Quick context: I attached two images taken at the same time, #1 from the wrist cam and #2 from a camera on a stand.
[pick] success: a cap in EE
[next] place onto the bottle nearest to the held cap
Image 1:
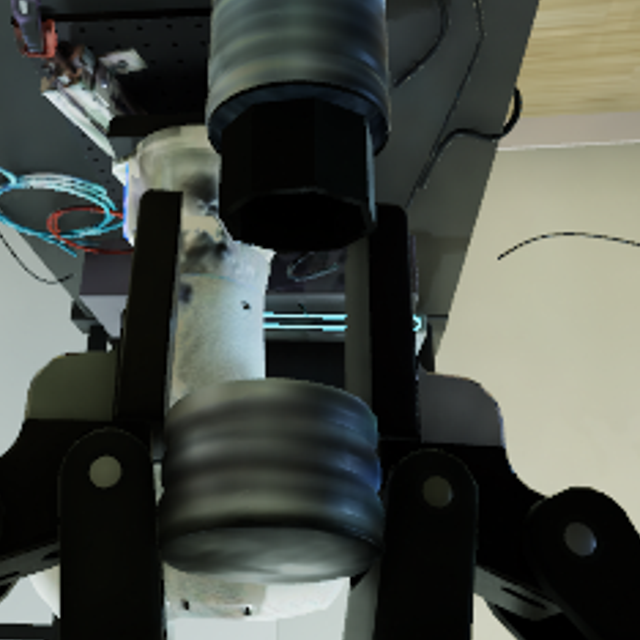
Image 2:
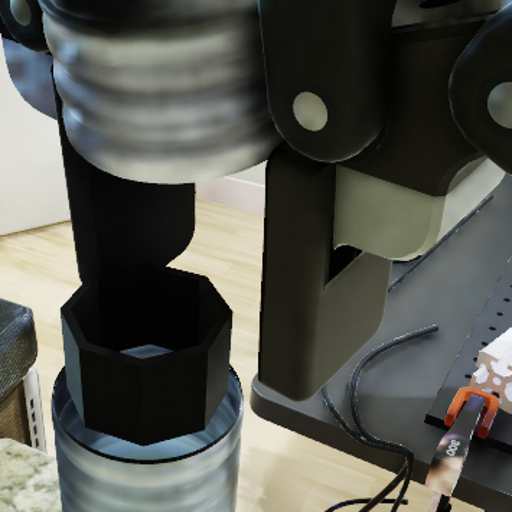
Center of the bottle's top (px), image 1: (297, 223)
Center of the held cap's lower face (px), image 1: (270, 421)
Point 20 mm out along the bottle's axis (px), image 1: (296, 352)
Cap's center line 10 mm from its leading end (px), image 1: (270, 493)
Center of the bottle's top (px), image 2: (146, 309)
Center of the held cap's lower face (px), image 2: (187, 112)
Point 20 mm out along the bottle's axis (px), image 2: (144, 182)
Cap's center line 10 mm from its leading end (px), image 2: (179, 34)
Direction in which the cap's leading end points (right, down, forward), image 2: [0.13, 0.69, 0.72]
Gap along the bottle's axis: 29 mm
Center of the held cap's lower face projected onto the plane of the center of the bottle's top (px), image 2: (183, 305)
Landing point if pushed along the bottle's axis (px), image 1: (273, 233)

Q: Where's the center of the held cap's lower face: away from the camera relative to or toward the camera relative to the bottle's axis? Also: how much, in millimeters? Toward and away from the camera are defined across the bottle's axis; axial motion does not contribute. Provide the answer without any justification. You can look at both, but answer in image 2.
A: 1 mm away

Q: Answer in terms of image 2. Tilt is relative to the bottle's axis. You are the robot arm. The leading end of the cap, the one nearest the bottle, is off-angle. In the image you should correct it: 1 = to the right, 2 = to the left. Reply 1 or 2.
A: 2

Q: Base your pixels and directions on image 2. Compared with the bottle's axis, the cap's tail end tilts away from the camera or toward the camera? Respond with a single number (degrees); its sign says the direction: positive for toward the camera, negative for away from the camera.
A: 7

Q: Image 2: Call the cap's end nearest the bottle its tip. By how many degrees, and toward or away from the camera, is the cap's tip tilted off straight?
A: 7 degrees, away from the camera.
